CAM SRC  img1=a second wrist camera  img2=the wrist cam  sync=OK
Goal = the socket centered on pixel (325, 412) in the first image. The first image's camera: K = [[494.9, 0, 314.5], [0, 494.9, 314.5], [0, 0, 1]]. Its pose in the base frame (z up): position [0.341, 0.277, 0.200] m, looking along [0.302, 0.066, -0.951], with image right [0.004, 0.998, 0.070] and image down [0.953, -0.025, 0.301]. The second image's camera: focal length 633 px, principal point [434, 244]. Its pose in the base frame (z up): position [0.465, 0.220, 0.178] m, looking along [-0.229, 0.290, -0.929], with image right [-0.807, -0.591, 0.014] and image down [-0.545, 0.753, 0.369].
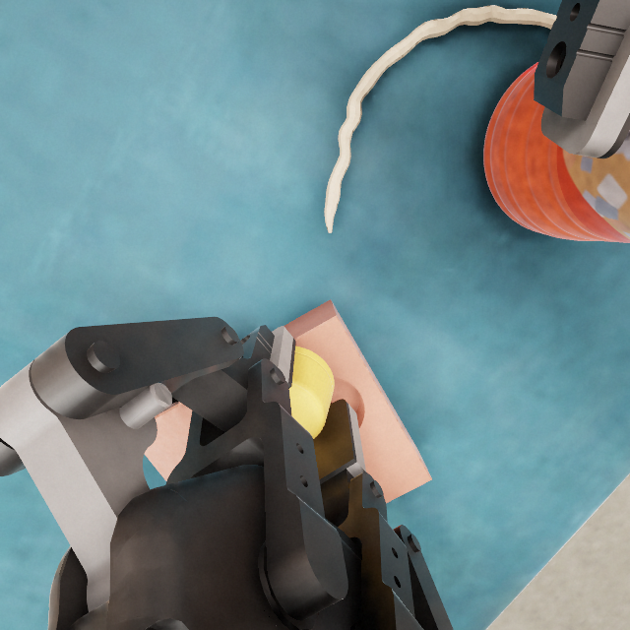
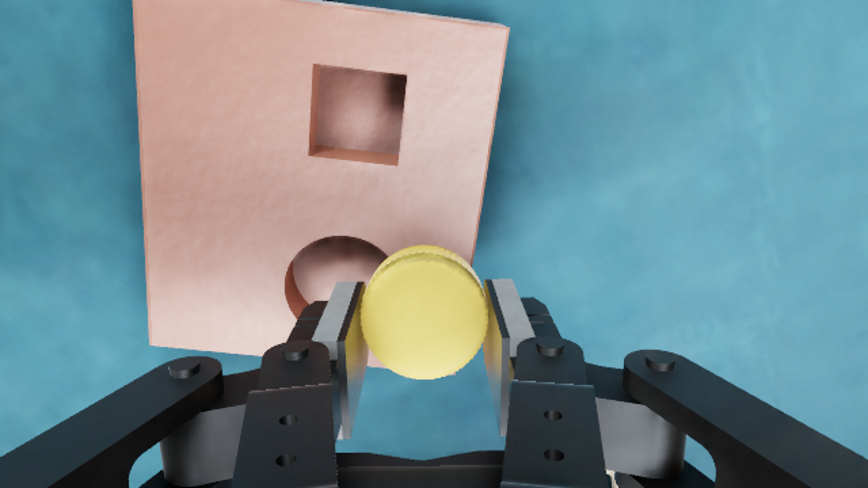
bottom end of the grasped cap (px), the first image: [294, 380]
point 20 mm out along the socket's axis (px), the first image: [330, 439]
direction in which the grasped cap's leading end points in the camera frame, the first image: [0.17, -0.46, 0.87]
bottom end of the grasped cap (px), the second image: [424, 303]
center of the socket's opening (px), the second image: [343, 290]
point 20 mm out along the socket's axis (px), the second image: [333, 326]
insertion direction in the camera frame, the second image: [-0.01, -0.37, 0.93]
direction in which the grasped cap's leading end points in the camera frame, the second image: [-0.01, -0.07, 1.00]
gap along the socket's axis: 7.1 mm
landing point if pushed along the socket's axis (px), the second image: [424, 291]
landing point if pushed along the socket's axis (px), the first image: [293, 372]
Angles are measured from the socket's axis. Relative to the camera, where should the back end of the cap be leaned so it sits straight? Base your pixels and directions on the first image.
Toward the camera
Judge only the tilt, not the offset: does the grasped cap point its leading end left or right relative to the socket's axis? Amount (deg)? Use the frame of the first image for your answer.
right, 14.9°
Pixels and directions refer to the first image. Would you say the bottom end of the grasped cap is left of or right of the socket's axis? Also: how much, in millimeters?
left, 10.6 mm
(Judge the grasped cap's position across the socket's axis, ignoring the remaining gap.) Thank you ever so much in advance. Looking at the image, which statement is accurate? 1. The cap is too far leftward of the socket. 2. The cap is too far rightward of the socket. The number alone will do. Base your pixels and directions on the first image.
1
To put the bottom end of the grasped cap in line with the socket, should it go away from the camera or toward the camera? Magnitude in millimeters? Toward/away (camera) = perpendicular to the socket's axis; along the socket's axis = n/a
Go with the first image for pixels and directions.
away, 19.3 mm
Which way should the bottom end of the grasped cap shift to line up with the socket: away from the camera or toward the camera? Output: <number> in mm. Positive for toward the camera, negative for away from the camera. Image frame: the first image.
-19.3
